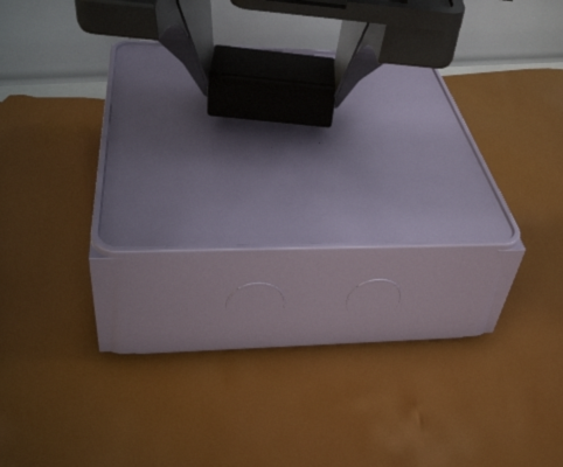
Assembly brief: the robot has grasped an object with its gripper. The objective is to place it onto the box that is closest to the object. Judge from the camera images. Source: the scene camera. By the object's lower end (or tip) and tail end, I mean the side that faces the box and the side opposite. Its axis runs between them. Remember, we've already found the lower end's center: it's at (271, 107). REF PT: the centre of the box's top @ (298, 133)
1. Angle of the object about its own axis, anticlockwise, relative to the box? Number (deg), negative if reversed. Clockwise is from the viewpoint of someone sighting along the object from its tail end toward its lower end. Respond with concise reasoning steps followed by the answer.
Across its lower end, its midline runs from (209, 101) to (331, 113)
Matched to the box, that would run from (209, 105) to (330, 108)
So it's rolled about 8° clockwise
So: -8
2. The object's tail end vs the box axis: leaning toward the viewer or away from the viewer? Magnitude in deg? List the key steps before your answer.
Lower end at (271, 107)
10 mm back along its center line: (272, 86)
If it were straight, that would be at (273, 86)
The difference has a component of 0.3 px away from the viewer
At about 1.27 px/mm, that's 0.3 / 1.27 = 0.2 mm
Its tail end leans asin(0.2 / 10) = 1° that way, so its lower end points toward the viewer
So: Away, 1°
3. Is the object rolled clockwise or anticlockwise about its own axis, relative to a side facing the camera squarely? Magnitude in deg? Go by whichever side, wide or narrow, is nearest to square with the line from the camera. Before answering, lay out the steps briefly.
Across its lower end, its midline runs from (209, 101) to (331, 113)
Square to the camera, that would run from (209, 101) to (331, 113)
So it's rolled about 0°
So: 0°
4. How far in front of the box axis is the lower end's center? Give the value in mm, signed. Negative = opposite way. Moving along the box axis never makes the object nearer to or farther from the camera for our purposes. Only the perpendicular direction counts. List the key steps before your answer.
Lower end at (271, 107), box at (298, 133)
Gap along the axis ≈ 3.2 mm
Pushed straight on, it lands at (270, 113)
Its miss has a component of 16.3 px away from the viewer
Scale that way ≈ 1.33 px/mm
Offset = 16.3 / 1.33 = 12.3 mm
So: -12.3
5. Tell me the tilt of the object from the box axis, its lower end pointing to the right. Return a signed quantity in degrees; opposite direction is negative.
0
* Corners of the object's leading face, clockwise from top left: (213, 85), (330, 97), (331, 129), (206, 117)
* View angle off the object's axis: 59°
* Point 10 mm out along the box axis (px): (300, 112)
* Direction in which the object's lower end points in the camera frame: [-0.15, 0.76, 0.63]
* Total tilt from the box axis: 1°
